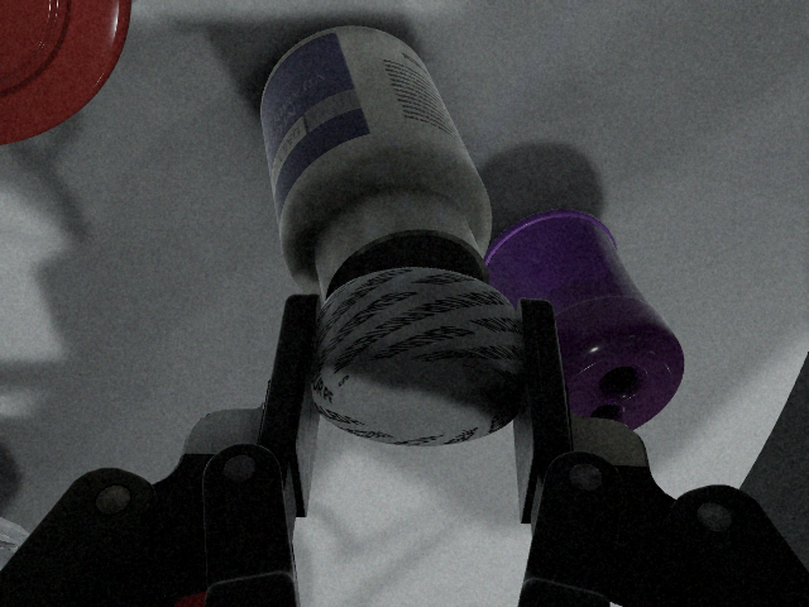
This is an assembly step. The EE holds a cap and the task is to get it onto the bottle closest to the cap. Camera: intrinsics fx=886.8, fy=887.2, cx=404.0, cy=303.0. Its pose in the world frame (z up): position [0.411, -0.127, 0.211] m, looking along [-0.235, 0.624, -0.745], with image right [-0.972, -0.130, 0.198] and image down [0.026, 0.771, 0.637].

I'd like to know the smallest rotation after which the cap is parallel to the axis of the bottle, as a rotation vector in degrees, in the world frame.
[17, -11, 0]
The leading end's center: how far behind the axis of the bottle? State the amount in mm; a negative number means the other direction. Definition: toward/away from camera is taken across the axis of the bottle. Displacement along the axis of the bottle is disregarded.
0.3
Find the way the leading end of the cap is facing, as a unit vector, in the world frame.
[-0.19, -0.28, -0.94]
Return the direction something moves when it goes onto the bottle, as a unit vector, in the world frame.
[0.00, 0.00, -1.00]
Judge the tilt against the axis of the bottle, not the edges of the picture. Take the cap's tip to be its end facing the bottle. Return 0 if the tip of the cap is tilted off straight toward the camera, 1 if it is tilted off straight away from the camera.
0
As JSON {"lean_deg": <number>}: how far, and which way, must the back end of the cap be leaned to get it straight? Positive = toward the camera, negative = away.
{"lean_deg": 12}
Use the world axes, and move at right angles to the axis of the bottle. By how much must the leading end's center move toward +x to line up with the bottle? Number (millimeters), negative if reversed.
0.3
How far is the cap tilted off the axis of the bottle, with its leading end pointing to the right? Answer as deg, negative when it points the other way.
16
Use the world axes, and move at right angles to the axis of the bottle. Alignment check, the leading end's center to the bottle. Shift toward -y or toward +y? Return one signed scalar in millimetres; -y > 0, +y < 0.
0.2
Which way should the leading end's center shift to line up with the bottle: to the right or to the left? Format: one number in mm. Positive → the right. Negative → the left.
-0.2
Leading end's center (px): x=418, y=326
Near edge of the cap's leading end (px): x=393, y=266
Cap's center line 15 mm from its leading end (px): x=416, y=394
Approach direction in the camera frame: [-0.20, -0.64, 0.75]
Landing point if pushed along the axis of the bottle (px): x=410, y=299
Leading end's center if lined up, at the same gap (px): x=417, y=325
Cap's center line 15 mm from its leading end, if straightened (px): x=436, y=381
